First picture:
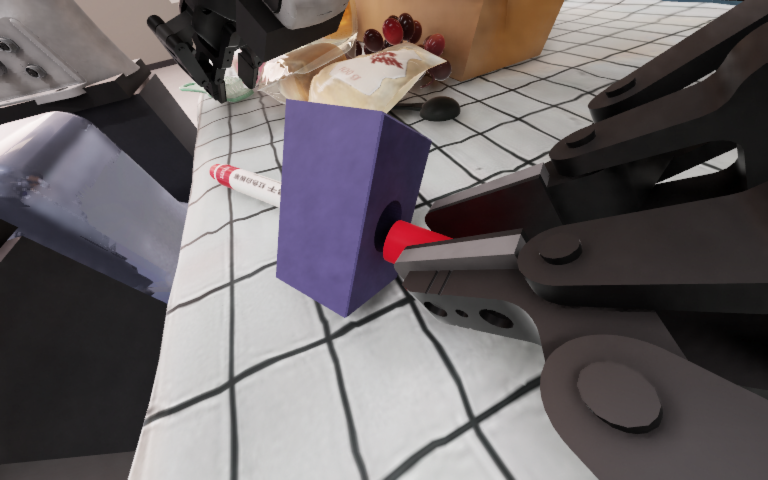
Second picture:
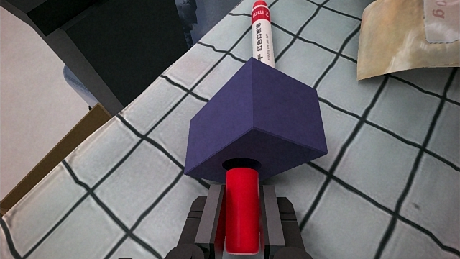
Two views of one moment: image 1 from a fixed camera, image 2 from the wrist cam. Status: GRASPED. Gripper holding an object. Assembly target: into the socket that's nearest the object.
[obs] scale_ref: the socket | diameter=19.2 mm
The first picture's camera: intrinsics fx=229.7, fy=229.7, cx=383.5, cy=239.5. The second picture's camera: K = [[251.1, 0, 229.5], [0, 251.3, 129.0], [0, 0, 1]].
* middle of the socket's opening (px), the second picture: (241, 165)

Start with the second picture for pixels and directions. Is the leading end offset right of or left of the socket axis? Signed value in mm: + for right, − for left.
+0.2
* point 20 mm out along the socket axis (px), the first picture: (442, 246)
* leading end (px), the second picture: (242, 173)
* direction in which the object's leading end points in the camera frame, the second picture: [0.02, -0.87, 0.49]
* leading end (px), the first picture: (393, 240)
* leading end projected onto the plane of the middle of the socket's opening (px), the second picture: (242, 170)
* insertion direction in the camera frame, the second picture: [0.03, -0.87, 0.49]

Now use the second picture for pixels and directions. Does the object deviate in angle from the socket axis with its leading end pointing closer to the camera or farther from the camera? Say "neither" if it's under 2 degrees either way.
neither
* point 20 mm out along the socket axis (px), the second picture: (241, 207)
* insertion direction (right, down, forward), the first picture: [-0.86, -0.33, 0.40]
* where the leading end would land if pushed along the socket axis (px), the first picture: (390, 239)
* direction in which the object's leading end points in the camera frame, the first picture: [-0.86, -0.33, 0.39]
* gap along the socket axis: 1.3 mm

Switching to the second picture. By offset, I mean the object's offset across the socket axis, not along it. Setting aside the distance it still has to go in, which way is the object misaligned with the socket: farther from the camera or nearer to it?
Farther

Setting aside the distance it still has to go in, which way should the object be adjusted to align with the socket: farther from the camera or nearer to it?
Nearer
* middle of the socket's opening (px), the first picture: (388, 226)

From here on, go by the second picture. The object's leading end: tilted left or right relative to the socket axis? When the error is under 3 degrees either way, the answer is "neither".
neither
